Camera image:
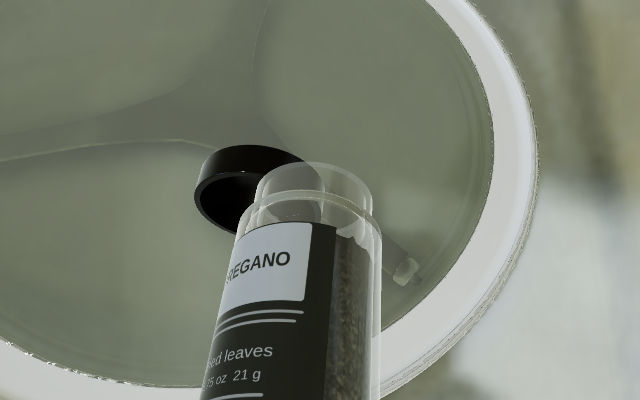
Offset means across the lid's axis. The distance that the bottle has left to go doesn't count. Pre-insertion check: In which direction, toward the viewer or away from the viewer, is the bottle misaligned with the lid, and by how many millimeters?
Toward the viewer, 15.9 mm
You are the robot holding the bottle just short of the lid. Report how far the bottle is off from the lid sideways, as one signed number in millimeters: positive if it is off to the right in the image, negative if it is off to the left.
+17.9 mm
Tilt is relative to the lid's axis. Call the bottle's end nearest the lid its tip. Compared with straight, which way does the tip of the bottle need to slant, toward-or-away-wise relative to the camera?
Toward the camera
